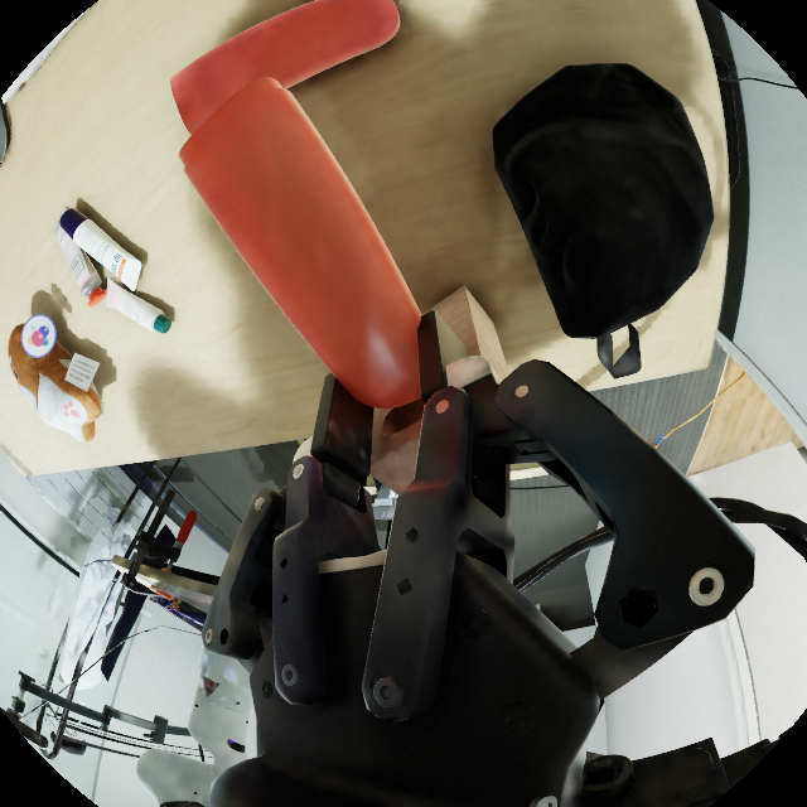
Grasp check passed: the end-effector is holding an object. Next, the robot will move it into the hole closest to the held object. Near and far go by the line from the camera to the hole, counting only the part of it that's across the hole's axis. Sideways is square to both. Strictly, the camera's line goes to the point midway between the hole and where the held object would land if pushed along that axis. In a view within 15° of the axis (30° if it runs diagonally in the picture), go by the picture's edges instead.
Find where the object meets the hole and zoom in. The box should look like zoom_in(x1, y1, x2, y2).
zoom_in(40, 0, 530, 490)
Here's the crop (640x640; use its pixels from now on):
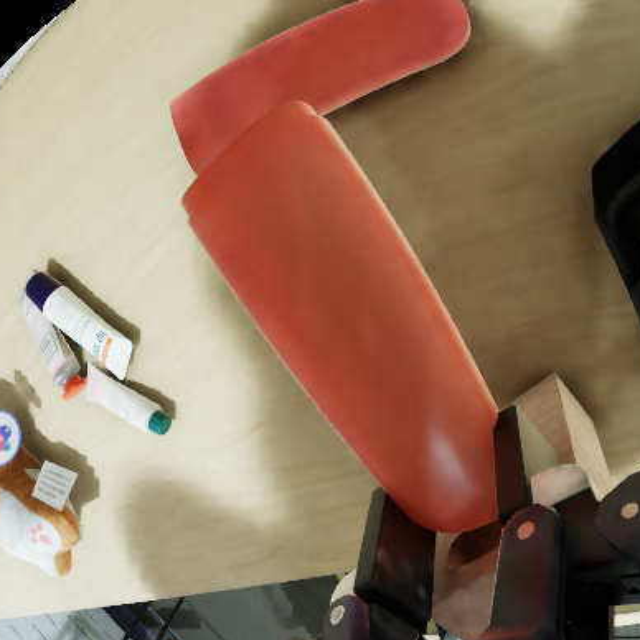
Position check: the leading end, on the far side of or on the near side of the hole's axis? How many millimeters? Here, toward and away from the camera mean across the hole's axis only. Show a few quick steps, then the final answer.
Leading end at [484, 519], hole at [493, 529]
Gap along the axis ≈ 2.4 mm
Pushed straight in, it lands at [489, 524]
Its miss has a component of 6.3 px to the far side
Scale that way ≈ 1.66 px/mm
Offset = 6.3 / 1.66 = 3.8 mm
Final answer: far side, 3.8 mm
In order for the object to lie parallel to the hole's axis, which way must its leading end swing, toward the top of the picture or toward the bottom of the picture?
up
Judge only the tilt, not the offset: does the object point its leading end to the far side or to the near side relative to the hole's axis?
far side
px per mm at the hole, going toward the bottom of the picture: 3.6
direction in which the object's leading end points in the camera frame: [0.49, 0.73, 0.47]
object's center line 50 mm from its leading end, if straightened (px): [354, 393]
